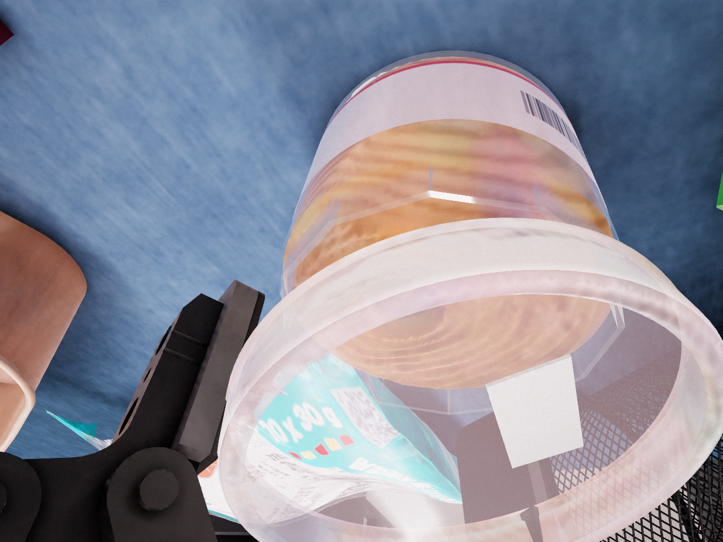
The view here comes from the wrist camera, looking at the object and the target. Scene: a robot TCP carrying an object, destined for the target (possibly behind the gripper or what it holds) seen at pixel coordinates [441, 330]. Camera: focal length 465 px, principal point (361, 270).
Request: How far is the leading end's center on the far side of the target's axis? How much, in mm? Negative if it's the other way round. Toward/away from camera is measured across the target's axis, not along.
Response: -4.4
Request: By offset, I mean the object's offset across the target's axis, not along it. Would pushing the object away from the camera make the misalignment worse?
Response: No
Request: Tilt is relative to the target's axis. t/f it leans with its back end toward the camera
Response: true
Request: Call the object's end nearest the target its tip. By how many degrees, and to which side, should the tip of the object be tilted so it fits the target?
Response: 13° to the right
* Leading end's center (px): (457, 417)
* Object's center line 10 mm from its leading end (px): (471, 465)
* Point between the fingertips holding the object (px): (377, 364)
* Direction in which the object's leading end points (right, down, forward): [-0.08, -0.57, 0.82]
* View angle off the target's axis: 51°
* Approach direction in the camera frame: [0.12, -0.70, 0.71]
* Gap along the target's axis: 24.5 mm
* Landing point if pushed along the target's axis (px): (454, 318)
